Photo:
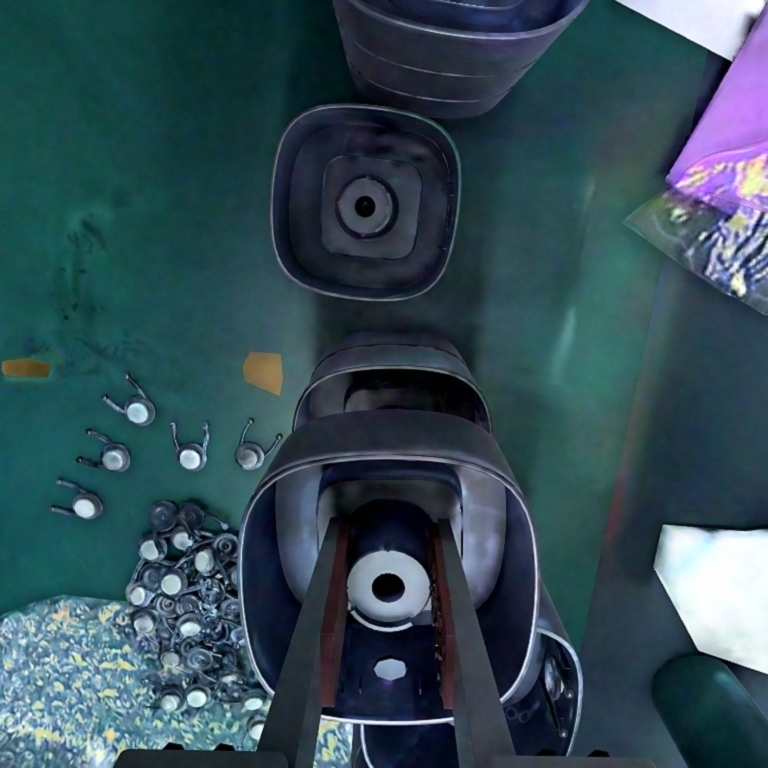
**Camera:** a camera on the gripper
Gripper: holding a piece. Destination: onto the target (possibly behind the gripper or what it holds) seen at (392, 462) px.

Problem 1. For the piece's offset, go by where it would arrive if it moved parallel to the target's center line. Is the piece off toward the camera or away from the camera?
away from the camera
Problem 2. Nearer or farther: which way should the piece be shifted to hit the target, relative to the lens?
Nearer
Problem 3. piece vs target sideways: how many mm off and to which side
1.3 mm, left
